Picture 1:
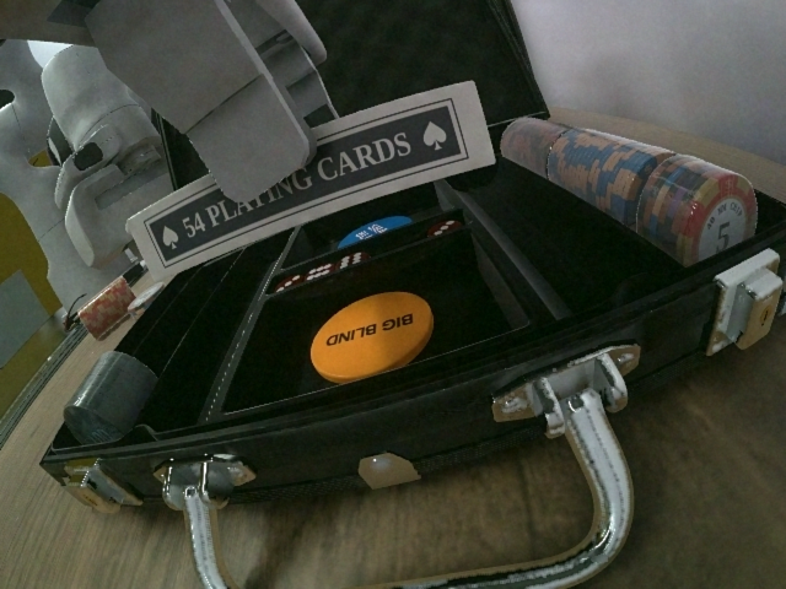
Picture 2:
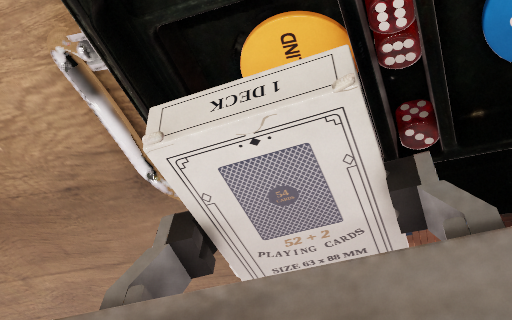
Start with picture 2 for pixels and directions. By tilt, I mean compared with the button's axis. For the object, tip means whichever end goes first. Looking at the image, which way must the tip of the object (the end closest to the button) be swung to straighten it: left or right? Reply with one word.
right
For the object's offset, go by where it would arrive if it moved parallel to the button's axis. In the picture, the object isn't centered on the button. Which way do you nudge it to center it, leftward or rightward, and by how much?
Rightward, 1.4 mm
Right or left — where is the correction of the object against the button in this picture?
Right
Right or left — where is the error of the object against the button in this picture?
Left
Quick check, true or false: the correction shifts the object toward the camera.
True
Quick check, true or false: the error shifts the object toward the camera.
False
